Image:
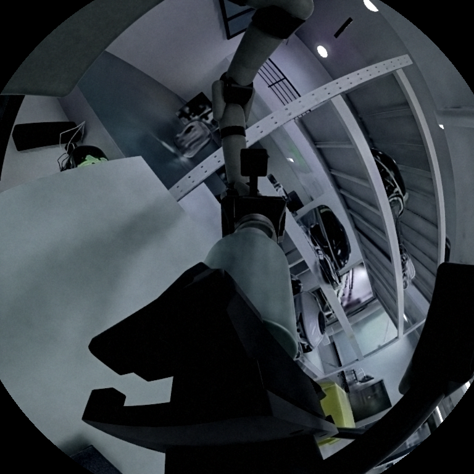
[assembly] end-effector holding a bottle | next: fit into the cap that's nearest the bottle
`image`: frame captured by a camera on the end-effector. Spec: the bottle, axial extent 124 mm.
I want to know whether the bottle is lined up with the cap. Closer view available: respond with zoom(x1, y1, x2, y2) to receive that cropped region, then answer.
zoom(190, 200, 300, 310)
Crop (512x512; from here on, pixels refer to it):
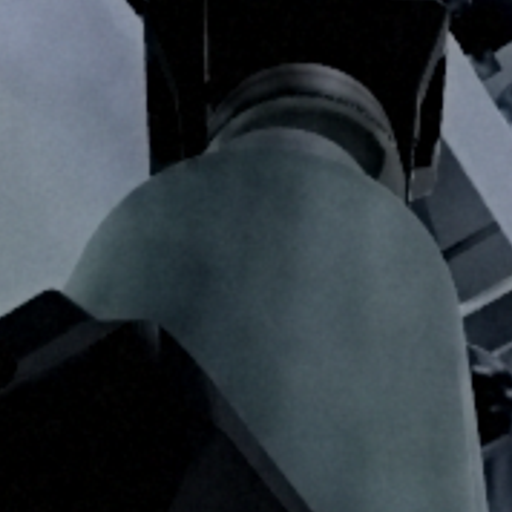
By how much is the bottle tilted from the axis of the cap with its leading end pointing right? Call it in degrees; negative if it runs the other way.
3.9
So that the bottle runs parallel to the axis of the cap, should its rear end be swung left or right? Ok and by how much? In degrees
Right, 3.9°
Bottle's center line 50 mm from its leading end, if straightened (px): (279, 337)
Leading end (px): (282, 212)
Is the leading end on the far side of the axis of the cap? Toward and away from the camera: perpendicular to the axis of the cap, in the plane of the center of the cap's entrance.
No
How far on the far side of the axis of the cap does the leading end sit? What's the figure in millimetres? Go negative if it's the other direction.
-2
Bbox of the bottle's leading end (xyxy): [192, 127, 375, 289]
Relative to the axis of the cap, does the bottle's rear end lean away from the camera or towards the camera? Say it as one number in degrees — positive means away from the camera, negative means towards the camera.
2.0
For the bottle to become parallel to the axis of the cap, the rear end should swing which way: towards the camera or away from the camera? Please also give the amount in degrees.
Towards, 2.0°
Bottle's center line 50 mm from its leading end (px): (261, 345)
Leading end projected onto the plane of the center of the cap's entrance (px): (283, 187)
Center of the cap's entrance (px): (301, 196)
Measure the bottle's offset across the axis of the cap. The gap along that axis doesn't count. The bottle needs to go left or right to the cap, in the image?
Right
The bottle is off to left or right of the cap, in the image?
Left
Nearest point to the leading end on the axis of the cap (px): (301, 222)
